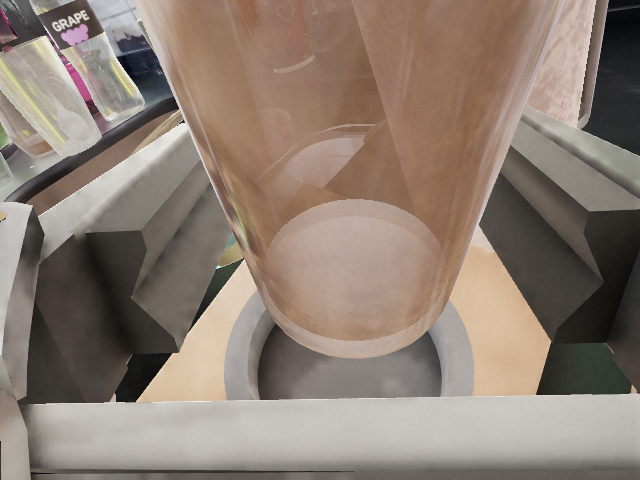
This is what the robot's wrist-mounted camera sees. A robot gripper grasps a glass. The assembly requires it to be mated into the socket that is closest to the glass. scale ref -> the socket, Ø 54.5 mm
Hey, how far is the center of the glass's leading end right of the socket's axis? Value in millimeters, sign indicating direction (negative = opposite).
4.2
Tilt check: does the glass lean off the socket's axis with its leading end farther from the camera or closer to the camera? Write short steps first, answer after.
Leading end at x=353, y=276
50 mm back along its center line: x=350, y=116
If it were straight, that would be at x=344, y=137
The difference has a component of 22.1 px farther from the camera
At about 3.58 px/mm, that's 22.1 / 3.58 = 6.2 mm
Its rear end leans asin(6.2 / 50) = 7° that way, so its leading end points closer to the camera
Answer: Closer
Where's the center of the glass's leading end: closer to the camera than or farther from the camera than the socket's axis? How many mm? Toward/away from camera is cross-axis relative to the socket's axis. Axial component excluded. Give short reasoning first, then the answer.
Leading end at x=353, y=276, socket at x=345, y=352
Gap along the axis ≈ 10.4 mm
Pushed straight in, it lands at x=354, y=293
Its miss has a component of 58.2 px farther from the camera
Scale that way ≈ 3.26 px/mm
Offset = 58.2 / 3.26 = 17.9 mm
Answer: Farther, 17.9 mm
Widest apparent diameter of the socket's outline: 201 px
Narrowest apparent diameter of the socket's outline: 196 px
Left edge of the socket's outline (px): x=247, y=360
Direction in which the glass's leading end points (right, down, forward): [0.07, 0.67, 0.74]
